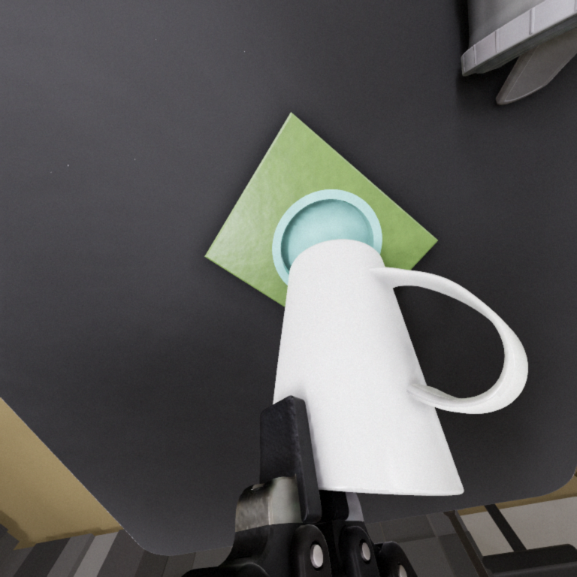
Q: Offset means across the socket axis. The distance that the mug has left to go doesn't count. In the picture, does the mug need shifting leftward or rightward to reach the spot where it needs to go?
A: It needs shifting leftward.
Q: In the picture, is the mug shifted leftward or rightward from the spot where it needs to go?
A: It's shifted rightward.
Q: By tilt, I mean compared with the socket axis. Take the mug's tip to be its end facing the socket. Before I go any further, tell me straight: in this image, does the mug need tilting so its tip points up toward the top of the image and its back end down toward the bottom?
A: No
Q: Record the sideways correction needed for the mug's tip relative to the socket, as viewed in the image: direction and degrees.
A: Left, 3.2°
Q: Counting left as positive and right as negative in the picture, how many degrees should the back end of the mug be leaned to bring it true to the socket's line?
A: -3.2°
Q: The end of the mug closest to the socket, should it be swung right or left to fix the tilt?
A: It should be swung left.
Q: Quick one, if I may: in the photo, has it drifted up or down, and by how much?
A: Down, 14 mm
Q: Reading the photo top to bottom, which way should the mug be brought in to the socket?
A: Toward the top
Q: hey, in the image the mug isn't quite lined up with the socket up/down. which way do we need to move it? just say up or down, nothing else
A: up
